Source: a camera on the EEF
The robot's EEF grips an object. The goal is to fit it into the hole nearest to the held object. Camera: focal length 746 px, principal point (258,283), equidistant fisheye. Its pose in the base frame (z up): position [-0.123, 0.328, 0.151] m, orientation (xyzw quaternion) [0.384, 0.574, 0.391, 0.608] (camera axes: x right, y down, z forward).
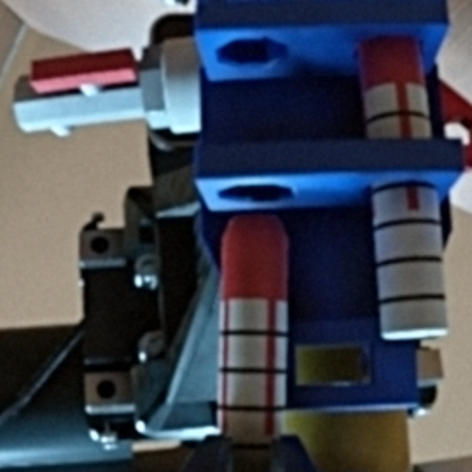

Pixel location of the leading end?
(255,217)
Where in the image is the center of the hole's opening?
(256,192)
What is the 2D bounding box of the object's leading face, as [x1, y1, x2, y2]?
[228, 211, 283, 223]
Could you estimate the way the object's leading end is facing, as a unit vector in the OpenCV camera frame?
[0.02, -0.99, 0.13]
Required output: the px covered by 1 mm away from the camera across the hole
1.7
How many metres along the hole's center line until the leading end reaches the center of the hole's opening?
0.0029 m
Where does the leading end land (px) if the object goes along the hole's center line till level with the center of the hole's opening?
(254,197)
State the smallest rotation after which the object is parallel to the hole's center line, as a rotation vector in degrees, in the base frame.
[-3, 1, -1]
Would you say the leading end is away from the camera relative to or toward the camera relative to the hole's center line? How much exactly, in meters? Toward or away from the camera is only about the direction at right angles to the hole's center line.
Away, 0.0030 m
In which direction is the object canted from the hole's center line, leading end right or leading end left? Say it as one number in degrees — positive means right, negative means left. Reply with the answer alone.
4
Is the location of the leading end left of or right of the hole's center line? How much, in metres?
Left, 0.0003 m
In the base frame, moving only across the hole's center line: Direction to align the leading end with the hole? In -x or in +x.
-x
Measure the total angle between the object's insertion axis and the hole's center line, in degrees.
4°
